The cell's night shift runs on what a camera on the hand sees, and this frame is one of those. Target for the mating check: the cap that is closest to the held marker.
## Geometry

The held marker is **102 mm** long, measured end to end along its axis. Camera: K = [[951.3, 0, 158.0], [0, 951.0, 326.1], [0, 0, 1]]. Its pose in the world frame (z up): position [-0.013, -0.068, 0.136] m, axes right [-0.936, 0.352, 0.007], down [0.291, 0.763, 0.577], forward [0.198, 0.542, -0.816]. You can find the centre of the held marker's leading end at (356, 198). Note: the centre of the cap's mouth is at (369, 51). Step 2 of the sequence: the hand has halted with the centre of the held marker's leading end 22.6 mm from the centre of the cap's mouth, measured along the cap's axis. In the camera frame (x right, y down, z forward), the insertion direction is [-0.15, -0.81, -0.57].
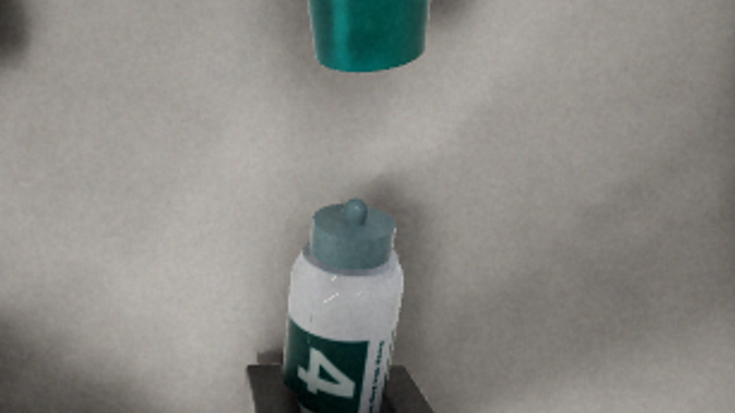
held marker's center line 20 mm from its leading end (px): (342, 312)
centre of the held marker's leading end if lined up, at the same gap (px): (373, 198)
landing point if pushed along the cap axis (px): (351, 52)

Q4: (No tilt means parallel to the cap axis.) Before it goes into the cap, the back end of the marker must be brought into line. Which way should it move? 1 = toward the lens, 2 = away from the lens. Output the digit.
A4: 2

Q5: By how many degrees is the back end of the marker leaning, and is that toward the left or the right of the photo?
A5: 8°, toward the left.

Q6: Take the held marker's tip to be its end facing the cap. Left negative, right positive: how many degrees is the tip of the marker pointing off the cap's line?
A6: 8°

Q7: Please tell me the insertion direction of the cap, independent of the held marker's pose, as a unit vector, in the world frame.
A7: [-0.21, -0.98, 0.00]

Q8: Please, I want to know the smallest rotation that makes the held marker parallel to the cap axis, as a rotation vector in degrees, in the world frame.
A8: [-3, 1, 9]
